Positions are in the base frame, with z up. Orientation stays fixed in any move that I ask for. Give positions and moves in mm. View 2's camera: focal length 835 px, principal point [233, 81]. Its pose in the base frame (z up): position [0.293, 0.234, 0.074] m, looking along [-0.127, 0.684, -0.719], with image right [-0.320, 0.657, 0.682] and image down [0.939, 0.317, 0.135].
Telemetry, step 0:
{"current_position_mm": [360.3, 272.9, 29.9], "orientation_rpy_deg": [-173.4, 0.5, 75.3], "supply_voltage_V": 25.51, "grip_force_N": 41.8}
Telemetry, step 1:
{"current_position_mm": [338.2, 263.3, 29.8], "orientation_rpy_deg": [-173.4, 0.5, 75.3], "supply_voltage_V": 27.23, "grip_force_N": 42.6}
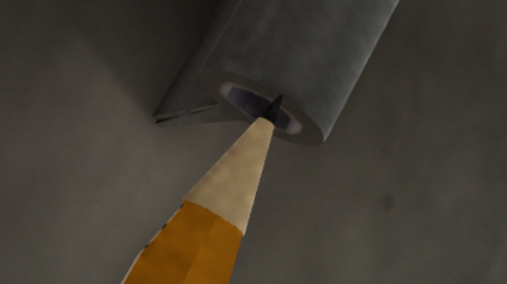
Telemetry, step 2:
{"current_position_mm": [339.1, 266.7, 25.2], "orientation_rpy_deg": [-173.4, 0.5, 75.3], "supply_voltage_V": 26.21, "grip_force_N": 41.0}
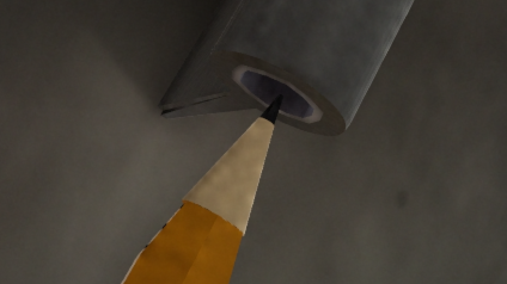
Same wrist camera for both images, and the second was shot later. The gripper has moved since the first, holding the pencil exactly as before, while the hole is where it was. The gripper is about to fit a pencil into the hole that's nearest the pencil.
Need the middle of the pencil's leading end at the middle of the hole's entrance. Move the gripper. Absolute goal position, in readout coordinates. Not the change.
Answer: [338.7, 269.1, 22.4]
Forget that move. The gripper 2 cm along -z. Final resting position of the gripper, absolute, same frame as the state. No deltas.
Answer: [339.1, 266.7, 5.2]
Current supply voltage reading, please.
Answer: 26.21 V
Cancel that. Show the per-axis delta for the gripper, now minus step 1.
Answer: [0.9, 3.4, -4.6]
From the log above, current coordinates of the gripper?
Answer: [339.1, 266.7, 25.2]
